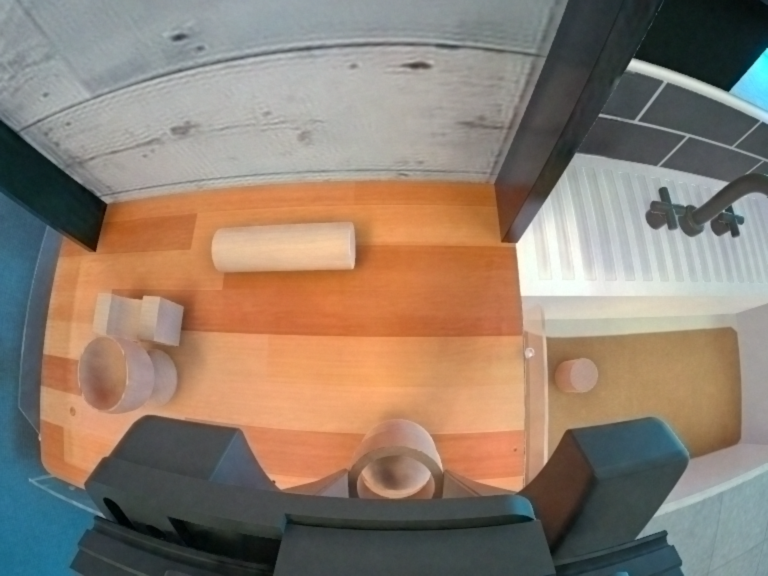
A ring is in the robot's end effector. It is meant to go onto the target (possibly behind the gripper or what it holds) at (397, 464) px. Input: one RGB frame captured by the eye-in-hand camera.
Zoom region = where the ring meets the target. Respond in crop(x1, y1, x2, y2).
crop(330, 410, 470, 550)
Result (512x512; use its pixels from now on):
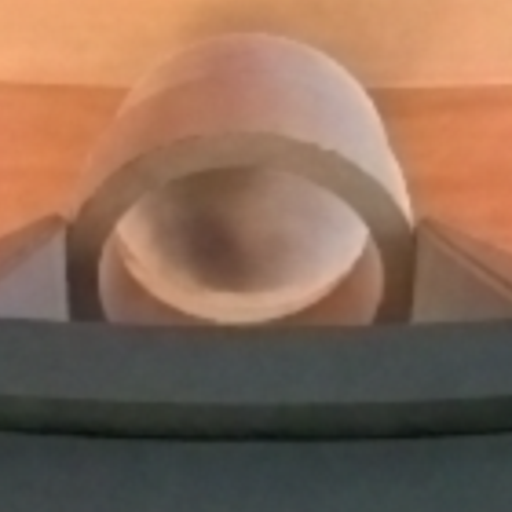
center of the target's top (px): (247, 199)
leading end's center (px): (240, 219)
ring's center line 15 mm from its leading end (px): (240, 284)
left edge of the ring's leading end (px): (74, 216)
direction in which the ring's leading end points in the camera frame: [0.03, -0.05, 1.00]
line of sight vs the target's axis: 13°
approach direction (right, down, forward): [0.03, 0.25, 0.97]

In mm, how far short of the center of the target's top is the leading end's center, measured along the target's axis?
Unclear when looking along the axis: roughly 0 to 18 mm. A look from the side would help.
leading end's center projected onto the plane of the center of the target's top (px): (240, 204)

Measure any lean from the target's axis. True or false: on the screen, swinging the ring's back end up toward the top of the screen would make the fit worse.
False

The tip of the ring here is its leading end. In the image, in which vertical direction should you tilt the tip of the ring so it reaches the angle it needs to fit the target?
Down

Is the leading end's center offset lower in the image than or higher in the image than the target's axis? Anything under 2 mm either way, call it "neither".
neither

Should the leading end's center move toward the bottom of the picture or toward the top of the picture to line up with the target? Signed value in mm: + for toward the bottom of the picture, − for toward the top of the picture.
-1
